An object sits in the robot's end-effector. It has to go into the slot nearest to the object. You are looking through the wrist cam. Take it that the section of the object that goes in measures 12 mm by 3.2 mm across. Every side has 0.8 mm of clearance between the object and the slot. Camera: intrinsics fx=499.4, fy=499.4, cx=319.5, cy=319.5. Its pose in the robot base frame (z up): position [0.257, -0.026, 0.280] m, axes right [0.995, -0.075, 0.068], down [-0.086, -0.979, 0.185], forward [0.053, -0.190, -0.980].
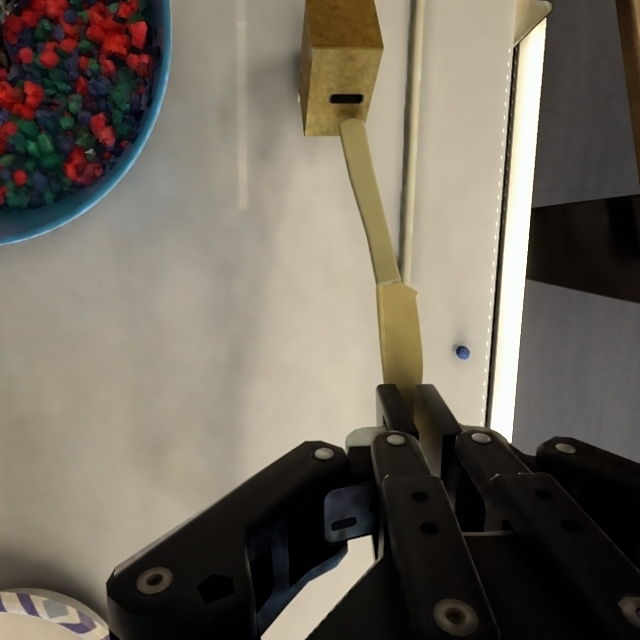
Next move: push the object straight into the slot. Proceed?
Not yet. Turn the object 6° clockwise, as seen from its rear end. Move the object 10 mm to the near side. Then push it straight in.
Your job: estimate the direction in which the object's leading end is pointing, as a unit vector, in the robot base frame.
[-0.01, 0.83, -0.56]
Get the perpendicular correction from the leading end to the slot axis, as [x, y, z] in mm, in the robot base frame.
[-2.1, 5.2, 8.2]
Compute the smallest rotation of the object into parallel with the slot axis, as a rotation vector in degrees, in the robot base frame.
[1, 0, 0]
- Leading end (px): [350, 119]
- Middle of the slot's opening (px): [346, 98]
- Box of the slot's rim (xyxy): [330, 94, 362, 103]
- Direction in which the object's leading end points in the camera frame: [-0.11, -0.92, 0.39]
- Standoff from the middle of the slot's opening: 2 mm
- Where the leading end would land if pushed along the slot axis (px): [349, 115]
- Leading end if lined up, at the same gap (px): [347, 102]
